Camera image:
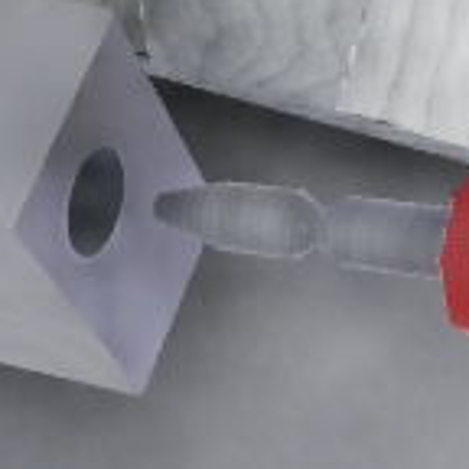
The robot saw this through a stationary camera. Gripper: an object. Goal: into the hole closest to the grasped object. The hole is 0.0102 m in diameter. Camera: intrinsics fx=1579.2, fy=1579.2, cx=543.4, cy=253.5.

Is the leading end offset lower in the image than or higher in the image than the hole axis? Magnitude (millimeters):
Higher, 0.8 mm
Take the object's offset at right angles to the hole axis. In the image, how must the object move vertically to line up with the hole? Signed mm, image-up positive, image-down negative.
-0.8 mm
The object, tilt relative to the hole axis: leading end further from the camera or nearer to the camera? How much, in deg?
Further, 13°
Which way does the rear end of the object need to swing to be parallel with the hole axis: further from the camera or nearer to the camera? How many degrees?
Further, 13°
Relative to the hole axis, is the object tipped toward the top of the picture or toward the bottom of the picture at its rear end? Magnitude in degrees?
Up, 4°
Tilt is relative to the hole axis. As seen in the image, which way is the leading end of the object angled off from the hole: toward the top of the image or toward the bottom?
bottom
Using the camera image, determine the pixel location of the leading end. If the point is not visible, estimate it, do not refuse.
(160, 207)
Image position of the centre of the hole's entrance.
(96, 202)
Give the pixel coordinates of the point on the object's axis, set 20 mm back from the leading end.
(352, 231)
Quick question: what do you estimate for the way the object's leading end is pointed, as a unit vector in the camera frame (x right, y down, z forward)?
[-0.91, -0.12, 0.40]
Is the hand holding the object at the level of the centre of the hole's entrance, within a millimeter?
No
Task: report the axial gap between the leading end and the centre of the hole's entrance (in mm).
6.2 mm
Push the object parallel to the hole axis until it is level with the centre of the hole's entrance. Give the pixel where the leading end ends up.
(98, 193)
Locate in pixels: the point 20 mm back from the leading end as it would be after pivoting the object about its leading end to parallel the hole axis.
(370, 252)
